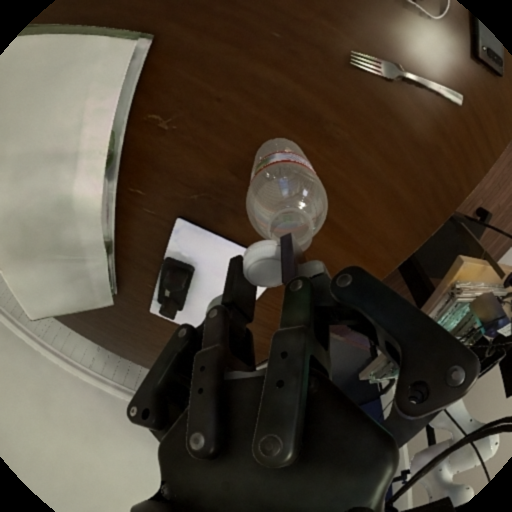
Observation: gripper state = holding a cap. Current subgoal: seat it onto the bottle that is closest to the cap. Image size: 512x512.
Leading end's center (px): [267, 258]
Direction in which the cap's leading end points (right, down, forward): [-0.01, -0.71, 0.71]
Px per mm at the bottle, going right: 1.7
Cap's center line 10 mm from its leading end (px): [268, 271]
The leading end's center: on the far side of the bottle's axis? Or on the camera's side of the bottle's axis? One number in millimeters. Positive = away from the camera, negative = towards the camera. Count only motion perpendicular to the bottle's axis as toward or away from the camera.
+7.5
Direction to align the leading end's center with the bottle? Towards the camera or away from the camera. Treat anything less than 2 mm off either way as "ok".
Towards
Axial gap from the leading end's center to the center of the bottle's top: 8.0 mm
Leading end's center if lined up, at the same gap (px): [293, 246]
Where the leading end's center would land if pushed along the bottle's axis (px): [267, 250]
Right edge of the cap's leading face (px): [292, 256]
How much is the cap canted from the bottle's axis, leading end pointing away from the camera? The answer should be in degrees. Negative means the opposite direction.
-7
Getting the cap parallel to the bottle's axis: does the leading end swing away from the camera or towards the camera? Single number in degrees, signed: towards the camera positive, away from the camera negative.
-7
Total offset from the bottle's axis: 16.7 mm
